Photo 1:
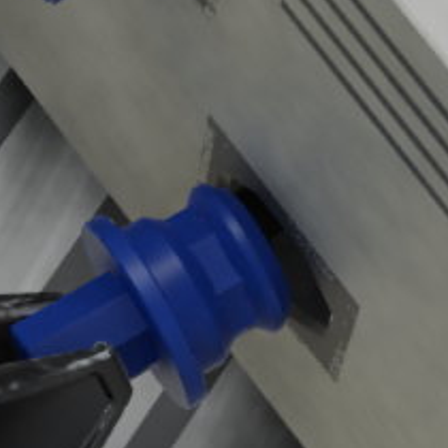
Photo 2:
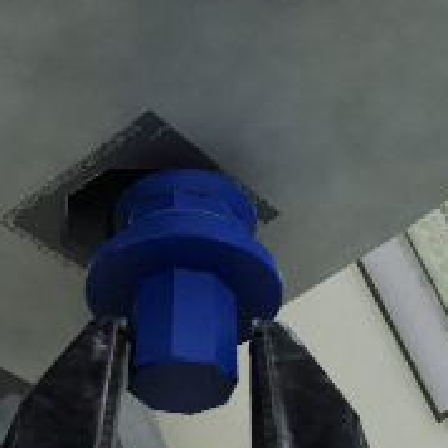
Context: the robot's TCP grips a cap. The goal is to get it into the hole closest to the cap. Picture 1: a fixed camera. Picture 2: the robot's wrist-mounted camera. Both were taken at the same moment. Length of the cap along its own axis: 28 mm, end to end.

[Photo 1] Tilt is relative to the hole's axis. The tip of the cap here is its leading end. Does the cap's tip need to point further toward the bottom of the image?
No
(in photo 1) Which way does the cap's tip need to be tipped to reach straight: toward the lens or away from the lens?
Away from the lens, by 5.1°.
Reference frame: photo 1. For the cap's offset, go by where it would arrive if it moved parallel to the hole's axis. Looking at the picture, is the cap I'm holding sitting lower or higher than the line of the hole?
higher
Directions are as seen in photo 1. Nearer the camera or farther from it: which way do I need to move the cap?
Farther from it.
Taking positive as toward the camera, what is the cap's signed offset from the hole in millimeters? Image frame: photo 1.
+8 mm
